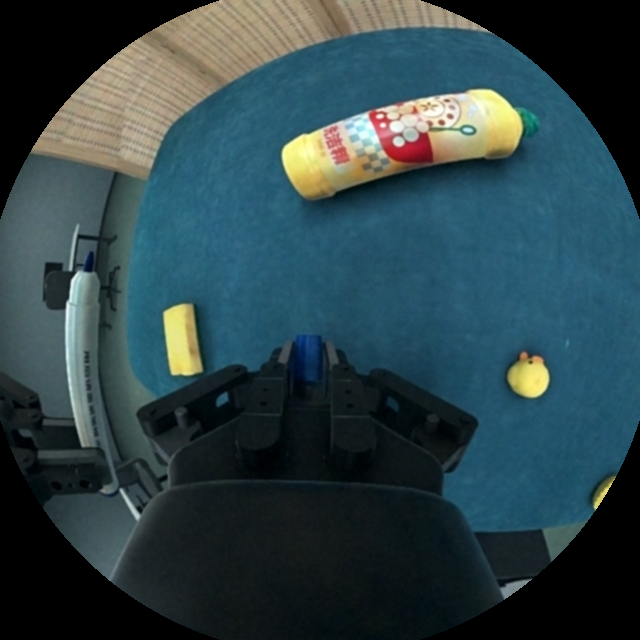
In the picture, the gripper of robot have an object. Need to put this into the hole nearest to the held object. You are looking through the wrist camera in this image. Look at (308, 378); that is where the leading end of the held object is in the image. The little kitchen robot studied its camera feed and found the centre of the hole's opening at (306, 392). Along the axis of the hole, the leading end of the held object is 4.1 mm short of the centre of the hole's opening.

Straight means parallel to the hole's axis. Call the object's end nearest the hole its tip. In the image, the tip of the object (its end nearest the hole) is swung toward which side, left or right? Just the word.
right

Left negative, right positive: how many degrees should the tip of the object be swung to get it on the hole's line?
-13°

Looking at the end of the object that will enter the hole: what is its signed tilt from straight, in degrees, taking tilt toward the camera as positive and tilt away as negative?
14°

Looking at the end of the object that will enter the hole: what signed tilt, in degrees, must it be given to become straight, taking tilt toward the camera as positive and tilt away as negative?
-14°

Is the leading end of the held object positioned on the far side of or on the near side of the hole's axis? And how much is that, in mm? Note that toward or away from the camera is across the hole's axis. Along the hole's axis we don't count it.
far side, 12 mm

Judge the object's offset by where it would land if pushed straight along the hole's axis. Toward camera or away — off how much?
12 mm away from the camera.
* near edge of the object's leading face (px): (306, 381)
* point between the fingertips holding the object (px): (308, 358)
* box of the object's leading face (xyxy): [293, 376, 322, 381]
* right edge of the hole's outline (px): (321, 396)
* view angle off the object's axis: 80 degrees
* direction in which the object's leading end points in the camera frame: [-0.02, 1.00, -0.08]
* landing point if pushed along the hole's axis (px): (306, 383)
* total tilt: 19 degrees
